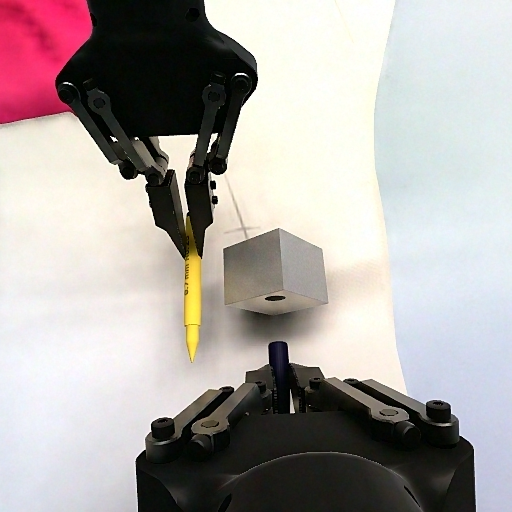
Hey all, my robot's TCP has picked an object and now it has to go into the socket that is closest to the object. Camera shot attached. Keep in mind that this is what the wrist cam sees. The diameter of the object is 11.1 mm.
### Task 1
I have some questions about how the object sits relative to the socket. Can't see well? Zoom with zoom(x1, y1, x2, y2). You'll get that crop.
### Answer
zoom(200, 270, 350, 420)
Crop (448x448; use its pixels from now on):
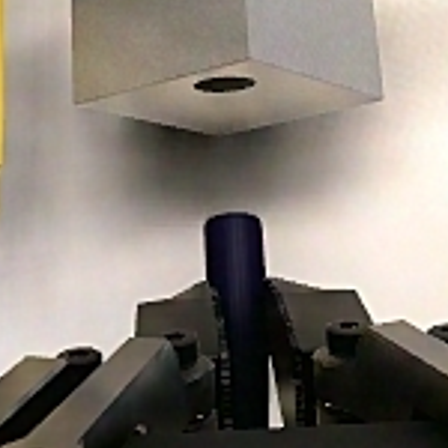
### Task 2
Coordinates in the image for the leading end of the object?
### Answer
(232,220)
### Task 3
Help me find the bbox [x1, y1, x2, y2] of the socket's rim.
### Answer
[193, 76, 255, 92]
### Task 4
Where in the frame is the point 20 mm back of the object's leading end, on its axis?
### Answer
(239,329)
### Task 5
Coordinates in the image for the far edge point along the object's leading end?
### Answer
(232,229)
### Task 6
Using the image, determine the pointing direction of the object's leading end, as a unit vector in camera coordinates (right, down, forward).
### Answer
[-0.04, -0.87, 0.49]
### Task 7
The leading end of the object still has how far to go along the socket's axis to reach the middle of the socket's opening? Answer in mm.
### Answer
25.5 mm
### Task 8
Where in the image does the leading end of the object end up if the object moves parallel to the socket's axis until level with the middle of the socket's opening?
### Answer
(223,88)
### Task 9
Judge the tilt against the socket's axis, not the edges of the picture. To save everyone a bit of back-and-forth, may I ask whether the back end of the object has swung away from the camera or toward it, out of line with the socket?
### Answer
Toward
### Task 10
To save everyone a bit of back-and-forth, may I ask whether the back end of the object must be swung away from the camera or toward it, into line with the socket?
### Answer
Away
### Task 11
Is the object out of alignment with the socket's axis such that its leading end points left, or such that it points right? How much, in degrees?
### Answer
0°
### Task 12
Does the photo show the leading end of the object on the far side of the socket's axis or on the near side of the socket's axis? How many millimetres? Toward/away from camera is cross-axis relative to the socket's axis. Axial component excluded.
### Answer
Unclear from this view: probably between 6.0 mm to the near side and 5.0 mm to the far side. A closer look or another angle would help.
